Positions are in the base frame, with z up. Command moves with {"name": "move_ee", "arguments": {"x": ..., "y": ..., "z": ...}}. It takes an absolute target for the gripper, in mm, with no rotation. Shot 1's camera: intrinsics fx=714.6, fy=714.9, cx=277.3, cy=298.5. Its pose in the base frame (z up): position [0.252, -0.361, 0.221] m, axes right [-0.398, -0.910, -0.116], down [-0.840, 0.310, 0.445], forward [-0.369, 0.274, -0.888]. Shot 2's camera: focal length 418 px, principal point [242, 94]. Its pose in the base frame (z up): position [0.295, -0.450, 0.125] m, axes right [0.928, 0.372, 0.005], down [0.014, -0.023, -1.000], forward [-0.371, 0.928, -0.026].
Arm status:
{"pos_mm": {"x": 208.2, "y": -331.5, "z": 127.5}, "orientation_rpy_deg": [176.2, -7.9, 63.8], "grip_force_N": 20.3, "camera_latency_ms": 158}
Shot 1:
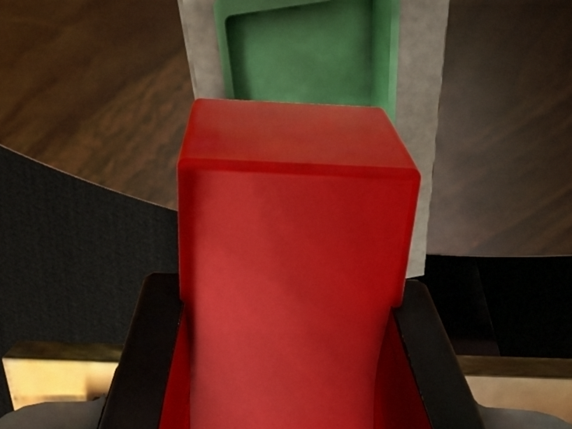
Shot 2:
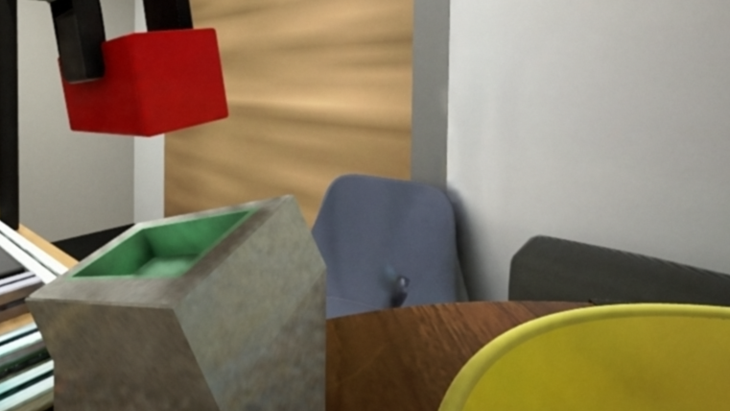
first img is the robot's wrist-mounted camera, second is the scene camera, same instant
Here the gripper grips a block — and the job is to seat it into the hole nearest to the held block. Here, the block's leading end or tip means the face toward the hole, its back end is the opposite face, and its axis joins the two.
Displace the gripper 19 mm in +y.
{"name": "move_ee", "arguments": {"x": 208.2, "y": -312.5, "z": 127.5}}
